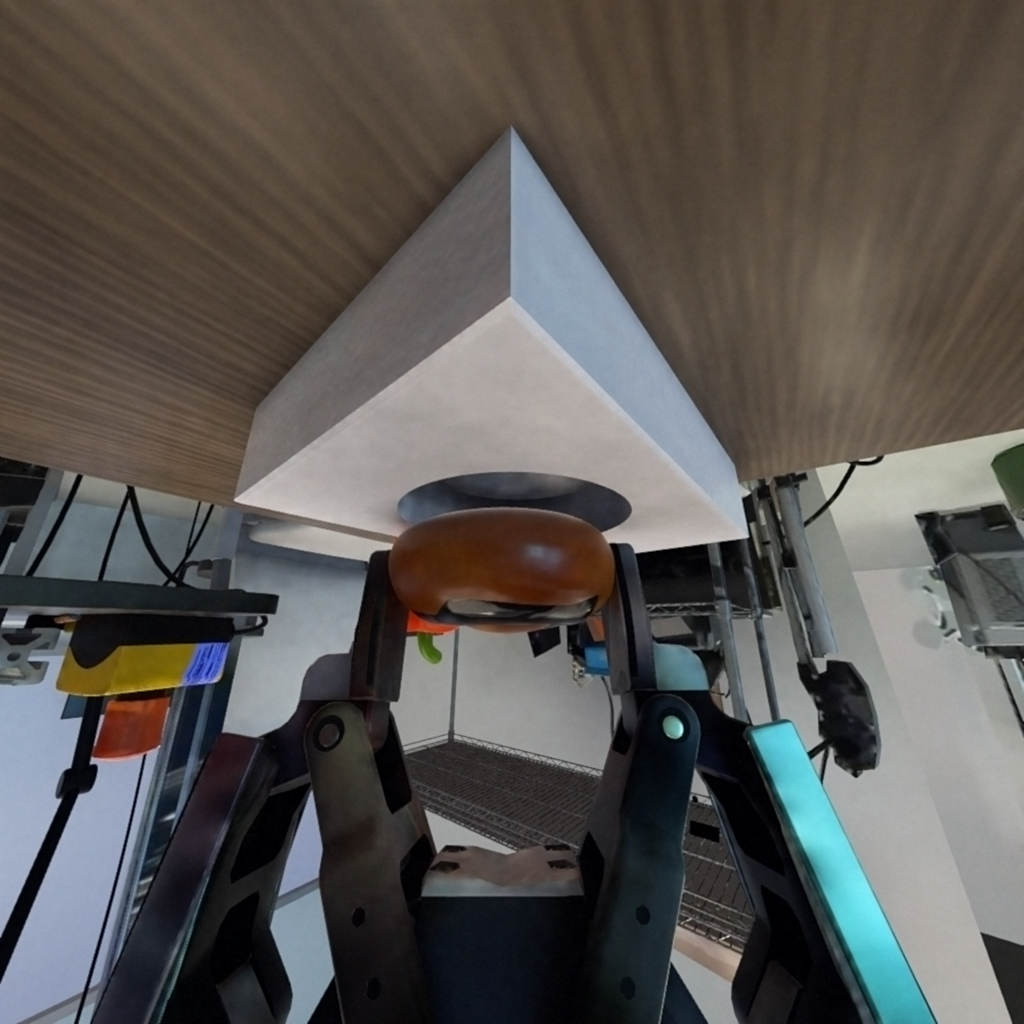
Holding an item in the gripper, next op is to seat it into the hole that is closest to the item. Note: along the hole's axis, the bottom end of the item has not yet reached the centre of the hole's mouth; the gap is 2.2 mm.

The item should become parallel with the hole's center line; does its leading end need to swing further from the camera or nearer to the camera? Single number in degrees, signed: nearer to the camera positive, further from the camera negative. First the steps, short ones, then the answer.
If it were straight, the item would be seen about 75° from end-on
It's seen about 76° from end-on
Its back end leans 76 - 75 = 1° further from the camera, so its leading end points nearer to the camera
Answer: -1

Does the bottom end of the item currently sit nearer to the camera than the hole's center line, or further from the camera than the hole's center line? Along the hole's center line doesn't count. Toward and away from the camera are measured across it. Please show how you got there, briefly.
Leading end at (501,530), hole at (514,518)
Gap along the axis ≈ 2.2 mm
Pushed straight in, it lands at (501,523)
Its miss has a component of 5.3 px further from the camera
Scale that way ≈ 0.96 px/mm
Offset = 5.3 / 0.96 = 5.5 mm
Answer: further

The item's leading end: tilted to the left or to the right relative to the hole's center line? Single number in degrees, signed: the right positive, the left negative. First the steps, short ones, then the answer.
Leading end at (501,530)
20 mm back along its center line: (502,598)
If it were straight, that would be at (500,598)
The difference has a component of 2.1 px to the right
At about 3.51 px/mm, that's 2.1 / 3.51 = 0.6 mm
Its back end leans asin(0.6 / 20) = 2° that way, so its leading end points to the left
Answer: -2

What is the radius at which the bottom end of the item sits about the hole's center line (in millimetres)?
6.7
